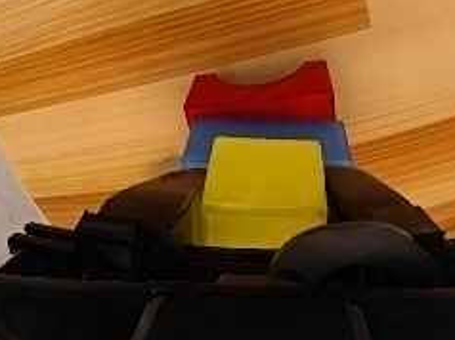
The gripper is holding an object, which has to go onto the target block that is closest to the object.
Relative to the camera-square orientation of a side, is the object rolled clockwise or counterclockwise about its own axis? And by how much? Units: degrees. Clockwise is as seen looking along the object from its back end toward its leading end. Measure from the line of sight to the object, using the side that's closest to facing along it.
0°

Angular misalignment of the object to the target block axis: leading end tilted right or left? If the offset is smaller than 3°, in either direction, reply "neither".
neither

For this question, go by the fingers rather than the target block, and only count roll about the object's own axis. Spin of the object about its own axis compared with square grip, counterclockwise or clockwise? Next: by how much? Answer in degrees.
2° clockwise

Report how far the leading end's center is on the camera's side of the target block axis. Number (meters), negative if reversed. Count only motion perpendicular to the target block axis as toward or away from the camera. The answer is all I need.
0.0207

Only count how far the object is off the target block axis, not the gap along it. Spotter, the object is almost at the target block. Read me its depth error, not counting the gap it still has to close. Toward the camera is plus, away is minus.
+20.7 mm

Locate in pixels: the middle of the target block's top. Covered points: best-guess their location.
(266, 192)

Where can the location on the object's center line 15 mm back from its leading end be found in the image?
(264, 208)

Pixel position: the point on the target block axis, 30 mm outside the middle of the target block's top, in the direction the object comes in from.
(264, 255)

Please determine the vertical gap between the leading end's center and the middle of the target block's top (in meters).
0.0148

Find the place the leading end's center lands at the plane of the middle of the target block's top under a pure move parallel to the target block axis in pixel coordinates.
(266, 146)

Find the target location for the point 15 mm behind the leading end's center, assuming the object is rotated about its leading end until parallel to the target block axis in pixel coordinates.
(264, 208)
